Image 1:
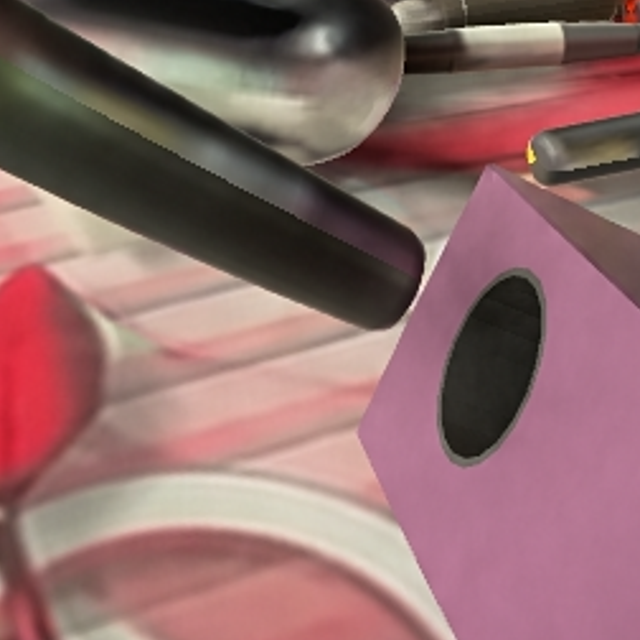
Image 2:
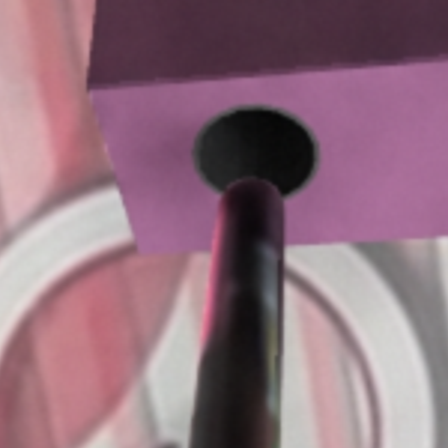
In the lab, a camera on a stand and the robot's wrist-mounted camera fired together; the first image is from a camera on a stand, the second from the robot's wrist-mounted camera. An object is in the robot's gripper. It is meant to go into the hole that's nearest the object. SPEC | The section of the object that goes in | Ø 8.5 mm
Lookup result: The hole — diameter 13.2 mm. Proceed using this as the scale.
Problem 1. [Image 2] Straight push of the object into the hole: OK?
Not yet. Tilt the object's tail end 3° away from the camera, pivoting on its leading end. Move the object 3.0 mm away from the camera. Then push it straight in.
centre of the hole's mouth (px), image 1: x=488, y=365
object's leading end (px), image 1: x=406, y=288
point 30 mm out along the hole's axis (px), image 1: x=86, y=204
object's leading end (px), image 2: x=252, y=197
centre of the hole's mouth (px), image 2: x=256, y=157
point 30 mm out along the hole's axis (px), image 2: x=243, y=389
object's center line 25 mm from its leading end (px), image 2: x=238, y=392
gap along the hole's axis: 8.3 mm
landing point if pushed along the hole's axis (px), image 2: x=256, y=135
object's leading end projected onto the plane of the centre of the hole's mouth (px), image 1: x=509, y=329
